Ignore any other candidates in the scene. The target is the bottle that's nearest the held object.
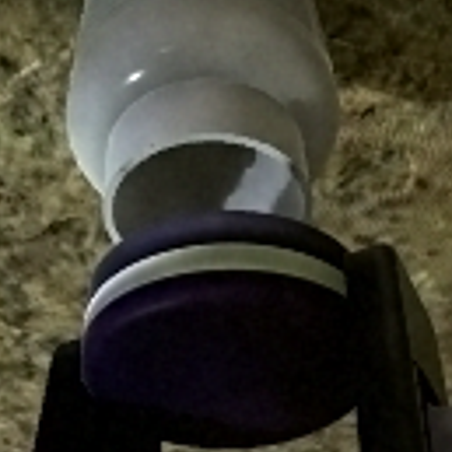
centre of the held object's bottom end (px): (228, 303)
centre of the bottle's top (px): (208, 214)
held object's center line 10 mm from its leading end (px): (229, 360)
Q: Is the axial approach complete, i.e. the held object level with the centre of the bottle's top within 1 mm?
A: no
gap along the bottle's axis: 19.2 mm
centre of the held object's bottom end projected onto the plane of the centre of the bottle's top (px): (221, 211)
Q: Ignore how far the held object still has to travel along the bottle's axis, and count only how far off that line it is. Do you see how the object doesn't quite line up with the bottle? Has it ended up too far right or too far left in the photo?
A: It's ended up too far right.
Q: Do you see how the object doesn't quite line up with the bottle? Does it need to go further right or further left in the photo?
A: It needs to go further left.
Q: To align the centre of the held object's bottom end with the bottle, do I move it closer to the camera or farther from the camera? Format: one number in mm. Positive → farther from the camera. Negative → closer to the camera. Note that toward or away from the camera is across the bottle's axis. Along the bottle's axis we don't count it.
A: 0.4
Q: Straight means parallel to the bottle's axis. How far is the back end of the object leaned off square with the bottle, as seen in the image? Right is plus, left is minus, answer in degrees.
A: -2°
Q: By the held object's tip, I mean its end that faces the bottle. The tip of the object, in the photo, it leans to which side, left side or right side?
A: right
